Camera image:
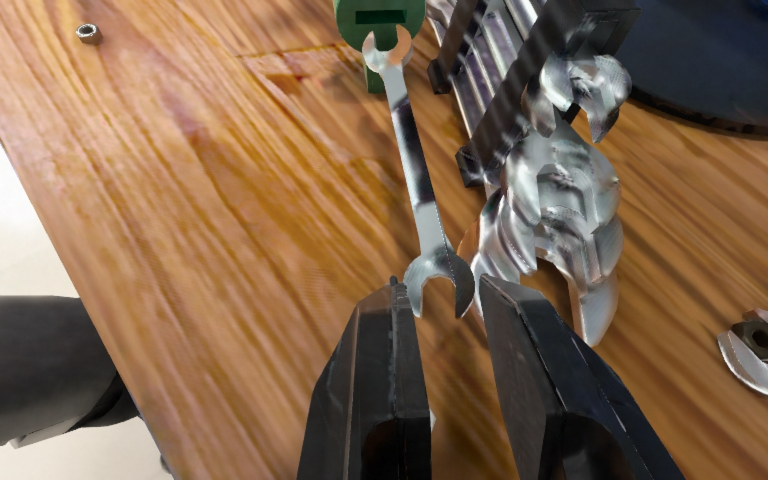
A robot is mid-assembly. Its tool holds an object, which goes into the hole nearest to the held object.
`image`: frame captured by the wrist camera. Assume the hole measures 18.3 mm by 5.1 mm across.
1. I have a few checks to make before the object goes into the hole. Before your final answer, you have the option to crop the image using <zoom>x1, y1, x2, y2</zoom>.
<zoom>270, 0, 510, 240</zoom>
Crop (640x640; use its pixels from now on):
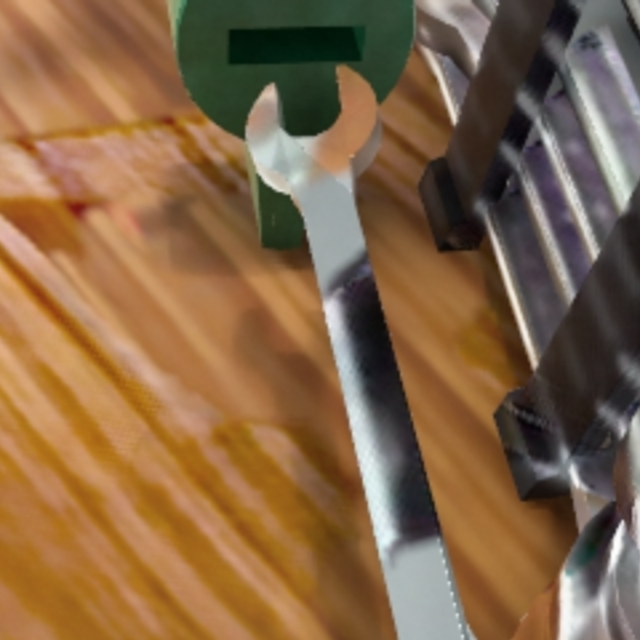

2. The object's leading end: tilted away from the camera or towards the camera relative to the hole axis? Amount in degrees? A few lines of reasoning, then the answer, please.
Leading end at (304, 84)
50 mm back along its center line: (378, 414)
If it were straight, that would be at (374, 388)
The difference has a component of 27.8 px away from the camera
At about 5.57 px/mm, that's 27.8 / 5.57 = 5.0 mm
Its rear end leans asin(5.0 / 50) = 6° that way, so its leading end points towards the camera
Answer: 6° towards

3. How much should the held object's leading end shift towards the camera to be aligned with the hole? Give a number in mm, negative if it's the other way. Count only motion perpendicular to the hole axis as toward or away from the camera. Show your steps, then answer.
Leading end at (304, 84), hole at (296, 45)
Gap along the axis ≈ 7.9 mm
Pushed straight in, it lands at (295, 44)
Its miss has a component of 0.7 px towards the camera
Scale that way ≈ 6.94 px/mm
Offset = 0.7 / 6.94 = 0.1 mm
Answer: -0.1

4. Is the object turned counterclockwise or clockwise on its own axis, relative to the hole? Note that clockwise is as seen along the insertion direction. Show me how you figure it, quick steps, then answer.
Across its leading end, its midline runs from (261, 98) to (349, 70)
Matched to the hole, that would run from (259, 86) to (349, 82)
So it's rolled about 18° counterclockwise
Answer: counterclockwise
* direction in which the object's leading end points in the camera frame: [-0.17, -0.92, 0.35]
